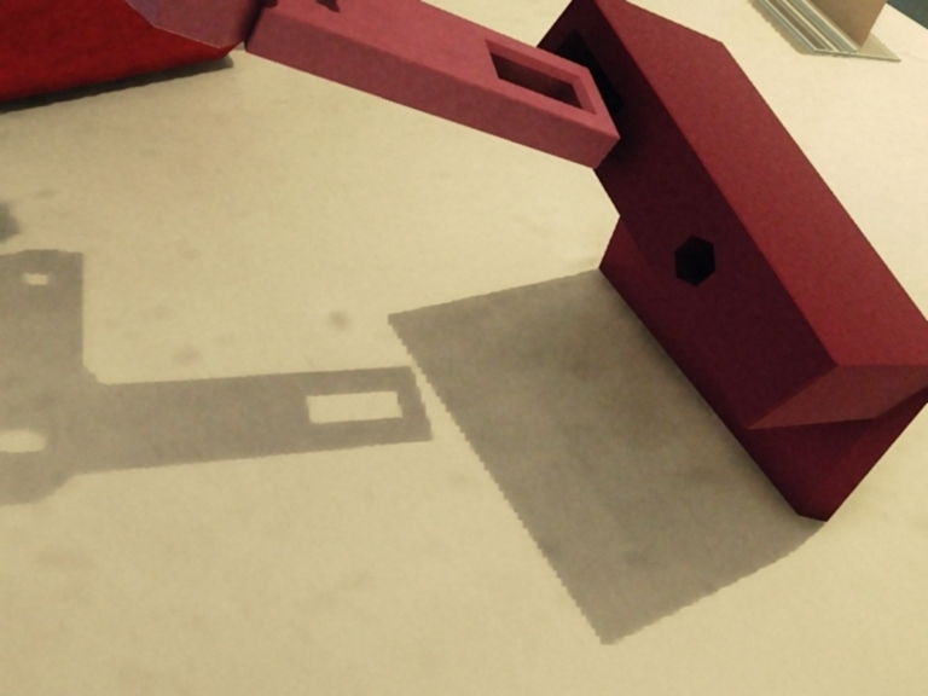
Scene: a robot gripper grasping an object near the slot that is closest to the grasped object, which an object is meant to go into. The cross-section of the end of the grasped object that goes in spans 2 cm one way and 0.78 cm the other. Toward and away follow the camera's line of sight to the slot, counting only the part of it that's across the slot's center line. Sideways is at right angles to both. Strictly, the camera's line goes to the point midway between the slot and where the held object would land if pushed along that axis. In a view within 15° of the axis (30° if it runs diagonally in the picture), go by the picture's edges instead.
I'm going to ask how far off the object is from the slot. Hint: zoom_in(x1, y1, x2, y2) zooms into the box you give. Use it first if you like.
zoom_in(150, 0, 710, 560)
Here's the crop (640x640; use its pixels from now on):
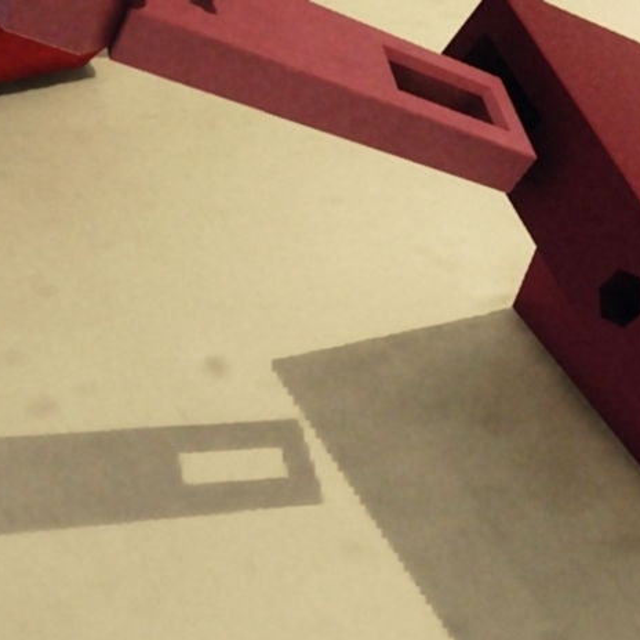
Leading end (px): [504, 135]
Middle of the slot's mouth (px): [495, 94]
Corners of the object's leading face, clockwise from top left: [501, 77], [538, 158], [508, 195], [473, 114]
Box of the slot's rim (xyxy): [453, 30, 542, 159]
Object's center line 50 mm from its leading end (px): [214, 27]
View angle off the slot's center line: 44°
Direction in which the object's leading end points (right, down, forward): [0.85, 0.16, 0.51]
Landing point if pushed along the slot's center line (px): [519, 139]
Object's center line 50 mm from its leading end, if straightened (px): [245, 63]

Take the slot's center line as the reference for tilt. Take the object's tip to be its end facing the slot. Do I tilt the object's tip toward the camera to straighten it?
No.

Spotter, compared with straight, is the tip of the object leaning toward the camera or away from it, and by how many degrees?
Toward the camera, 13°

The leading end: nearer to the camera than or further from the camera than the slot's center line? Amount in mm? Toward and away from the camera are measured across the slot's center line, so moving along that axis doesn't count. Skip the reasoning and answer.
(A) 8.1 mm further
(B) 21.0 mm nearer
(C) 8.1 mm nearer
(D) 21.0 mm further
C

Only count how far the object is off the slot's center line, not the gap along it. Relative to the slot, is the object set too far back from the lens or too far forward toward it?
Too far forward toward the lens, 8.1 mm.

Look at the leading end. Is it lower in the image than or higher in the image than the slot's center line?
Lower

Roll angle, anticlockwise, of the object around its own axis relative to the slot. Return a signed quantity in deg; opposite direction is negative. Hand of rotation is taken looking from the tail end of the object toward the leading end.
+1

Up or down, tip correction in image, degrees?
Up 4°

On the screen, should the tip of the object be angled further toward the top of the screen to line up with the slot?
Yes

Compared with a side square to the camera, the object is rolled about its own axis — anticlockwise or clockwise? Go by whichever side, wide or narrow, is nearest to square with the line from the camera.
Clockwise
